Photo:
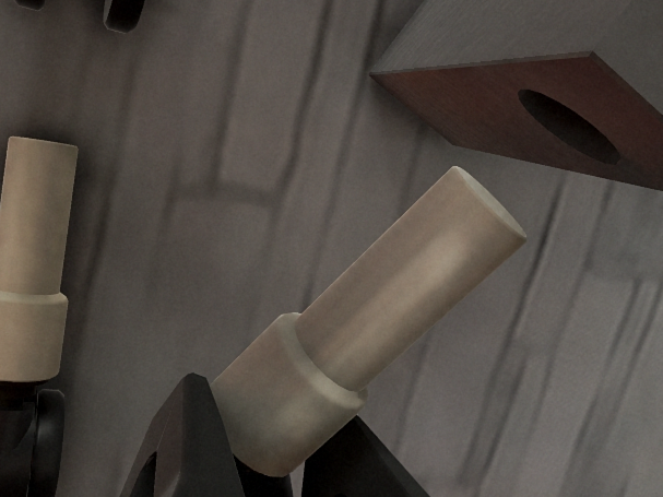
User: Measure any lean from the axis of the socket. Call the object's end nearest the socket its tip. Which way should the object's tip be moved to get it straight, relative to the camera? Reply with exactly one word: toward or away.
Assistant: away

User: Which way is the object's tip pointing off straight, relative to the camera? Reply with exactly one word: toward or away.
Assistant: toward

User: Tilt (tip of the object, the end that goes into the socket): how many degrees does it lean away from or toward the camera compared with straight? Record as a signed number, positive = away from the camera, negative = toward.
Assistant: -12°

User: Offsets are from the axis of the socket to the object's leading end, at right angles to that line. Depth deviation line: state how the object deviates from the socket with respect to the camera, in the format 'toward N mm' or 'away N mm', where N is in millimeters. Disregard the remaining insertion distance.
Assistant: toward 12 mm

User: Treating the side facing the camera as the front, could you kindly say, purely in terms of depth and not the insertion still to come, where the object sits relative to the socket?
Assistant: In front of it

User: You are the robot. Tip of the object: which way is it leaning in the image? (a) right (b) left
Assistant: a

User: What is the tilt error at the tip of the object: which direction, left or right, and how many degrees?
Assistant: Right, 9°
